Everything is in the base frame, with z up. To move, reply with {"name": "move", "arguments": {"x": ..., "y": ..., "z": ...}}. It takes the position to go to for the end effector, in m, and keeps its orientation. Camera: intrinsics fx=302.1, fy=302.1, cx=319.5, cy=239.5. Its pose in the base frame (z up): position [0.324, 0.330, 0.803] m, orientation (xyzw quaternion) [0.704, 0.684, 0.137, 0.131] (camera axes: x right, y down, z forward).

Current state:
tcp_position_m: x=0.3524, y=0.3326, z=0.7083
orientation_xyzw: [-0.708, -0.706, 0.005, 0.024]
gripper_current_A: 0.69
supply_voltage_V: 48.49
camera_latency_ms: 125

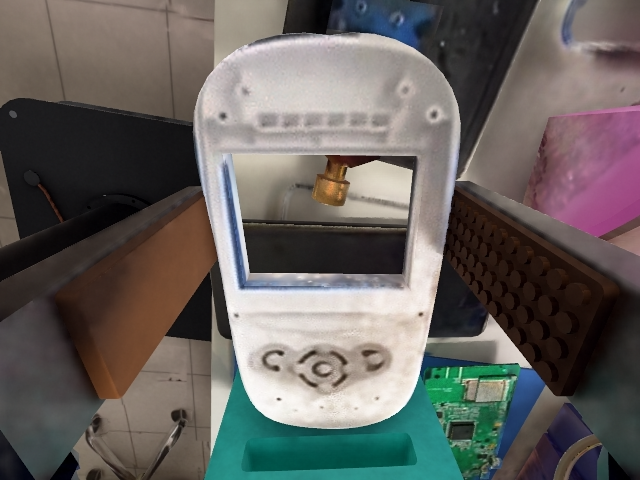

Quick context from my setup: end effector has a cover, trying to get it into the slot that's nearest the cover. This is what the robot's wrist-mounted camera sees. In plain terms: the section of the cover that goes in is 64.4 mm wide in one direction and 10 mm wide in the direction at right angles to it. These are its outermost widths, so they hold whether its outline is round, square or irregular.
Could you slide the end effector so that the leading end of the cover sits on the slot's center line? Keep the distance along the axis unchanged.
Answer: {"name": "move", "arguments": {"x": 0.3524, "y": 0.3315, "z": 0.7150}}
